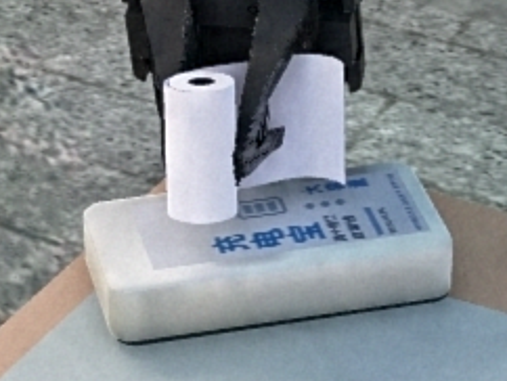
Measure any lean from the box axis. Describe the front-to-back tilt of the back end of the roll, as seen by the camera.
Leaning away from the camera
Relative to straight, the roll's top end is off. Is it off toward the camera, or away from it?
away
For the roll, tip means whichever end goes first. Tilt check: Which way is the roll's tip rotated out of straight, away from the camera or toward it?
The tip is rotated 14° toward the camera.
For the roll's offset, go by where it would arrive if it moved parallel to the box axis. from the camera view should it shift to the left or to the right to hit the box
to the right
